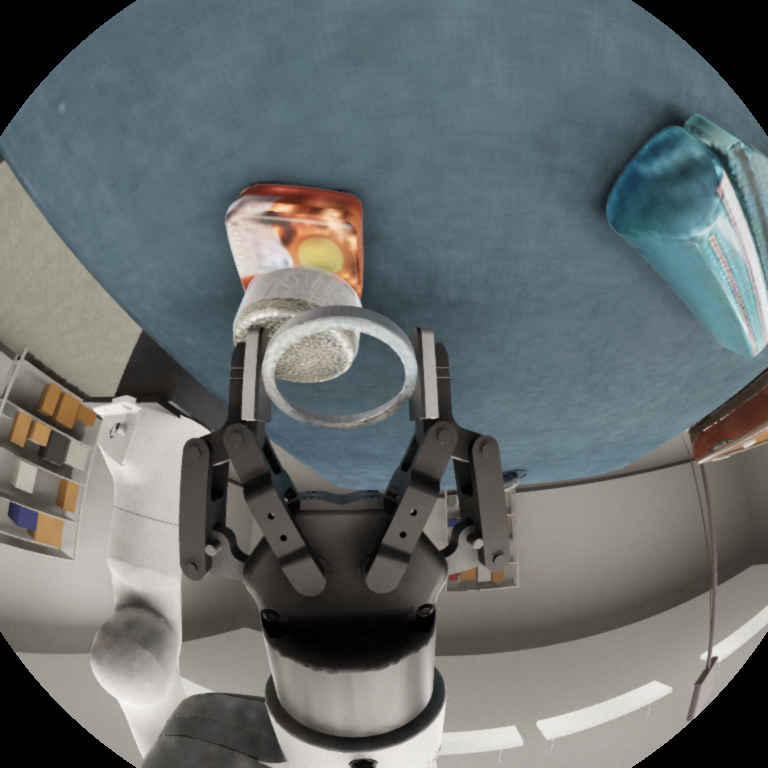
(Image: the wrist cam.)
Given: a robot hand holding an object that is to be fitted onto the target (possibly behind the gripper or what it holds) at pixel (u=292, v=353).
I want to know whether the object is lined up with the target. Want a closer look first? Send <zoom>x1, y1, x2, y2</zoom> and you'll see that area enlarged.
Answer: <zoom>140, 130, 560, 550</zoom>
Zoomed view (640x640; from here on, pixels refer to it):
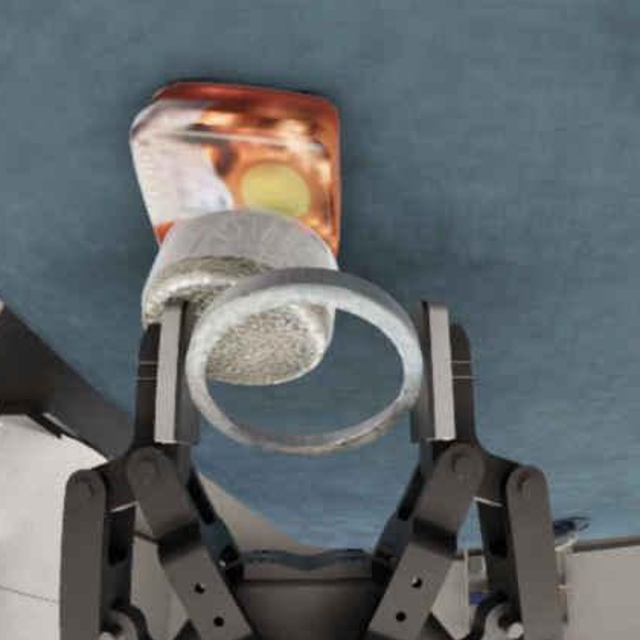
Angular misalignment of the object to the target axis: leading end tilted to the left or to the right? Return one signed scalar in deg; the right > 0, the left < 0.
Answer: -3
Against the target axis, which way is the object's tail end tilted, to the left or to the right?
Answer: Right
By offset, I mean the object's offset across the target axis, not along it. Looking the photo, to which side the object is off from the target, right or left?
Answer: Right
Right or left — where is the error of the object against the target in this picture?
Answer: Right
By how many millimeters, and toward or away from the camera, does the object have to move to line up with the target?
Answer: 8.8 mm away from the camera.
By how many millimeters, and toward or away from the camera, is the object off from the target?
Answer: 8.8 mm toward the camera.
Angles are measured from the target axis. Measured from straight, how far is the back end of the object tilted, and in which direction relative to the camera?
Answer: 16°, toward the camera
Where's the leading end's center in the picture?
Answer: (304, 365)
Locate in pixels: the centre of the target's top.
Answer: (231, 340)
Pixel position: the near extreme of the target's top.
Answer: (235, 279)
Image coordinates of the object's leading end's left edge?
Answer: (189, 350)
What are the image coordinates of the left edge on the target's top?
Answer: (141, 326)
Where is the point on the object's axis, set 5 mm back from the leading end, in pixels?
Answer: (304, 378)
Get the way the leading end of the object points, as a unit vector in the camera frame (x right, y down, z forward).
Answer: [-0.10, -0.72, 0.69]
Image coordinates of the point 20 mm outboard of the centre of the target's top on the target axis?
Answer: (219, 401)
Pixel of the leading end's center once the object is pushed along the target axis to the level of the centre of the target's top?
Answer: (308, 336)
